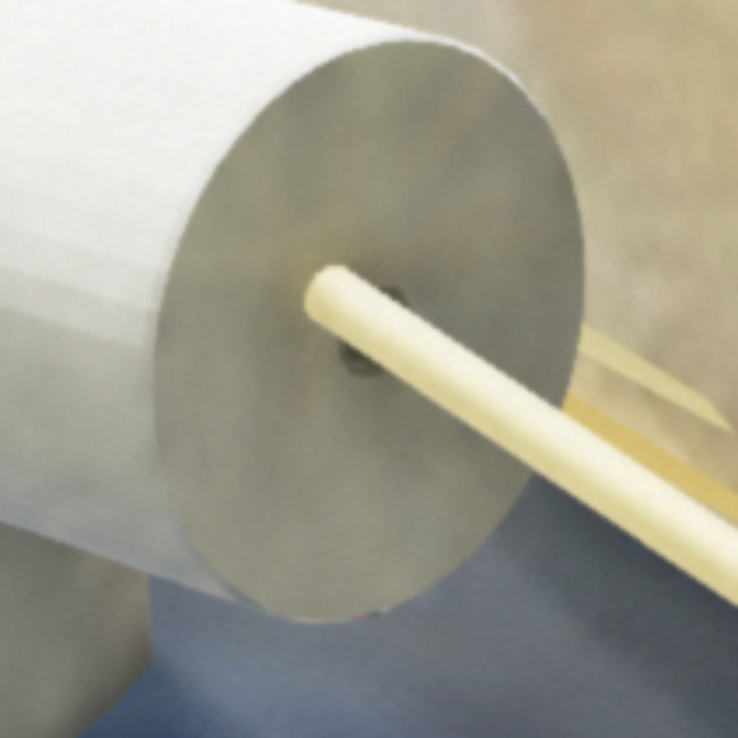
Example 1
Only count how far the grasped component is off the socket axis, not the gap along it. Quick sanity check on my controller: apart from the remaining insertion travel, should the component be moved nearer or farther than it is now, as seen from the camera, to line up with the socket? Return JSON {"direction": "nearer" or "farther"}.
{"direction": "farther"}
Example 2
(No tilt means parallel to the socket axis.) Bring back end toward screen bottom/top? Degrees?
Toward screen top, 14°
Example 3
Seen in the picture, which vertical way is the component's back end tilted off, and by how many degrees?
Down, 14°
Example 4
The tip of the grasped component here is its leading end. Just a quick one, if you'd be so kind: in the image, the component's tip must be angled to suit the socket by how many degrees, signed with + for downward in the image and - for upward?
+14°
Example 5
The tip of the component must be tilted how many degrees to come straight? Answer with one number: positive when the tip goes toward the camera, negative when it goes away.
-8°
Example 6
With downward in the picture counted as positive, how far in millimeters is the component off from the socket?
-1.6 mm
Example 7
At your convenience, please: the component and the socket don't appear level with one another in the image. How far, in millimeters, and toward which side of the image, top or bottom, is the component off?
Toward the top, 1.6 mm
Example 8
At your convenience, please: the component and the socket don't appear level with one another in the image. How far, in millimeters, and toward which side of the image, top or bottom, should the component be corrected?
Toward the bottom, 1.6 mm
